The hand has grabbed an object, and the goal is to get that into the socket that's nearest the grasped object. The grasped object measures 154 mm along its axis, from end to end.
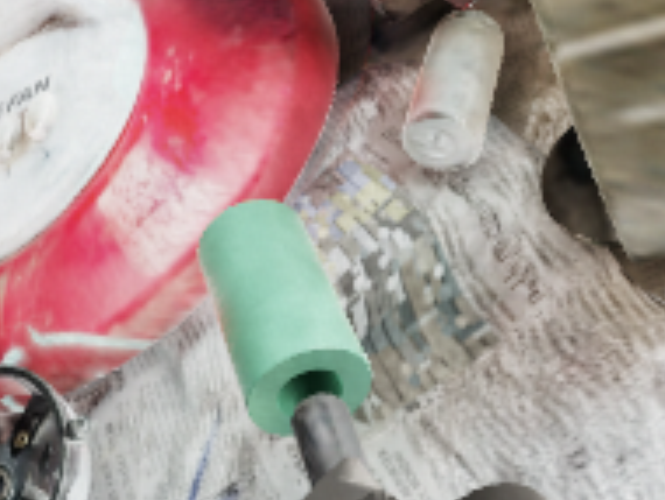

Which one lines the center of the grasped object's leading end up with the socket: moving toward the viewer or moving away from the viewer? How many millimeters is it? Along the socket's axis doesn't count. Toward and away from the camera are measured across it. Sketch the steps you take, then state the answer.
Leading end at [316, 408], socket at [310, 394]
Gap along the axis ≈ 6.0 mm
Pushed straight in, it lands at [308, 388]
Its miss has a component of 6.5 px toward the viewer
Scale that way ≈ 2.9 px/mm
Offset = 6.5 / 2.9 = 2.2 mm
Answer: 2.2 mm away

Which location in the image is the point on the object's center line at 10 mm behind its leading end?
[329, 446]

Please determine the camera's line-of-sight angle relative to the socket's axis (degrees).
51

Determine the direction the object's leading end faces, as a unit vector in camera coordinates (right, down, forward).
[-0.30, -0.65, 0.70]

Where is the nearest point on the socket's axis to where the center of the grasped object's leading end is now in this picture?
[318, 414]

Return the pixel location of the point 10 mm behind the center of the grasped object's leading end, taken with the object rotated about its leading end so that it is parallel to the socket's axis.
[331, 444]
